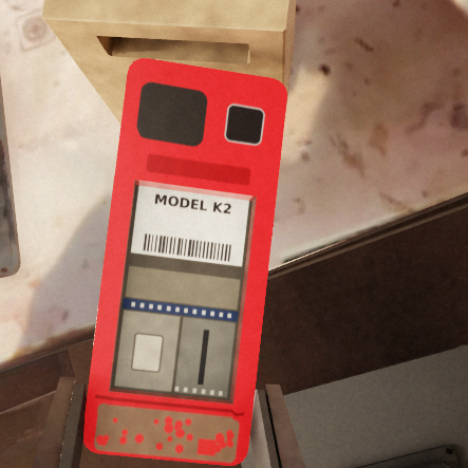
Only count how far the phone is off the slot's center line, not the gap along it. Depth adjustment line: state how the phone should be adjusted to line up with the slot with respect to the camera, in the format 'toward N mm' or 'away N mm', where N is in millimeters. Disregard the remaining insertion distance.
away 9.1 mm
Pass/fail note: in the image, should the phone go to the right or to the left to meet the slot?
To the left
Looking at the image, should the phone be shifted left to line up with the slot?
Yes
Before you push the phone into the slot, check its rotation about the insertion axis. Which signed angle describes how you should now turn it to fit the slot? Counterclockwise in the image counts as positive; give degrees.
+14°
